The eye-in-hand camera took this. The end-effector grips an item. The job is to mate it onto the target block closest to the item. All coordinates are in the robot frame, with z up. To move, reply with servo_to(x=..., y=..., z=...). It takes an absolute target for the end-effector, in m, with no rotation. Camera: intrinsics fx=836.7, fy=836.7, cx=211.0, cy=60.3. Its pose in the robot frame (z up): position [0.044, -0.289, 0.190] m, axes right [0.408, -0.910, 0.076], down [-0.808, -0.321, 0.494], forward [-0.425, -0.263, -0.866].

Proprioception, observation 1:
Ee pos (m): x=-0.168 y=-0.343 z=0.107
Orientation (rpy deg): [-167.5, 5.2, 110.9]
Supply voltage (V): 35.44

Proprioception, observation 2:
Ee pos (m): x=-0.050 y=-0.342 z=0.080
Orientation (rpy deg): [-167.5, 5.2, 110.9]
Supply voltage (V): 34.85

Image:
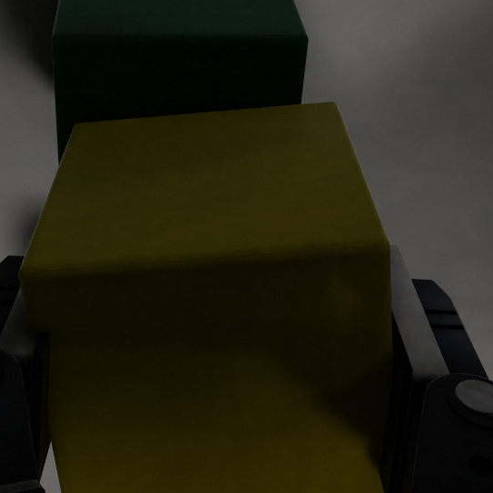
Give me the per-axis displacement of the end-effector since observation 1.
x=0.118 y=0.001 z=-0.027
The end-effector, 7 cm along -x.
servo_to(x=-0.120, y=-0.342, z=0.080)
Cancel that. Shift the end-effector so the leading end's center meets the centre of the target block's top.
servo_to(x=-0.044, y=-0.332, z=0.065)
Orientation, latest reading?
[-167.5, 5.2, 110.9]
